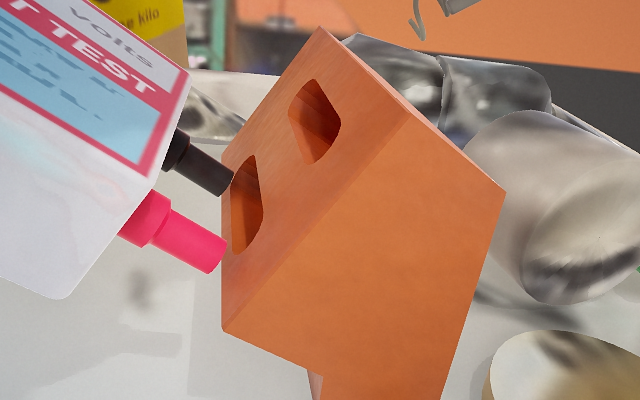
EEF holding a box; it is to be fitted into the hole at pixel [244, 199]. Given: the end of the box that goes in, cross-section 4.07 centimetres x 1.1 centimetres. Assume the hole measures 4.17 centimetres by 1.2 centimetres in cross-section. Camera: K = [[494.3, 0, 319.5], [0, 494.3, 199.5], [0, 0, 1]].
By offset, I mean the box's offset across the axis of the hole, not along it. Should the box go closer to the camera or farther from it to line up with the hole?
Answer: Farther
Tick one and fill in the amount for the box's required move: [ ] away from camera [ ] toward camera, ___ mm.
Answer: Away from camera, 6.7 mm
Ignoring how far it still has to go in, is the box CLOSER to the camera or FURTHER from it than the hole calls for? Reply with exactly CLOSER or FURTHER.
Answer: CLOSER
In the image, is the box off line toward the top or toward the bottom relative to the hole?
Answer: Toward the bottom
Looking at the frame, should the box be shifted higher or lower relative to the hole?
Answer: Higher
